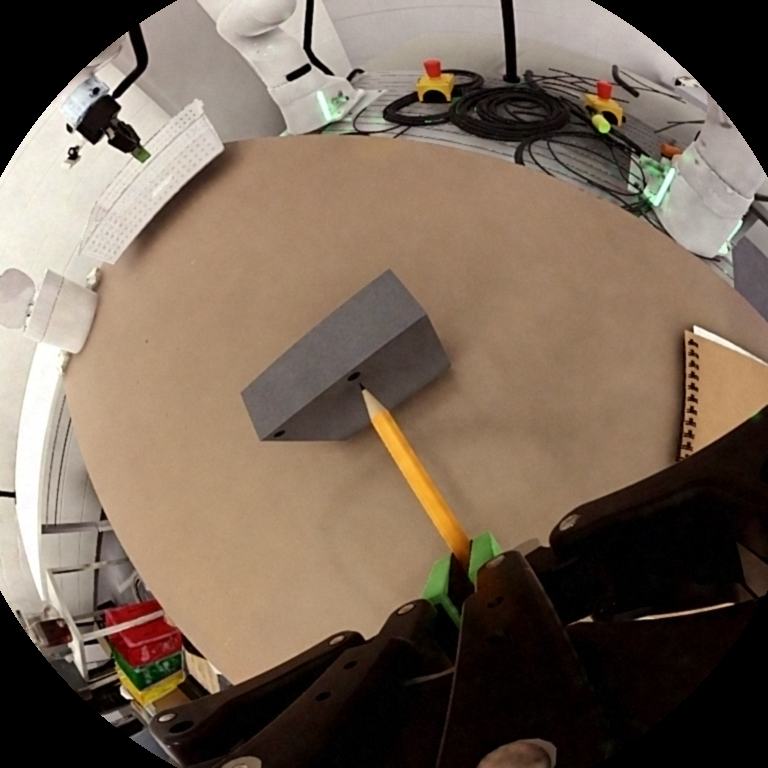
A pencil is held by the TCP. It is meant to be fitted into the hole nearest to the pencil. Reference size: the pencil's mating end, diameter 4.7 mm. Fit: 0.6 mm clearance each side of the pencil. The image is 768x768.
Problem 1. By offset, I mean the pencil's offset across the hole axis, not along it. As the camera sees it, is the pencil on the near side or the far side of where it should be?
the far side

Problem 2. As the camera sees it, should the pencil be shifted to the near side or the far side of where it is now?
the near side

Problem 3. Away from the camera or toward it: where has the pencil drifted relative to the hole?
Away from it
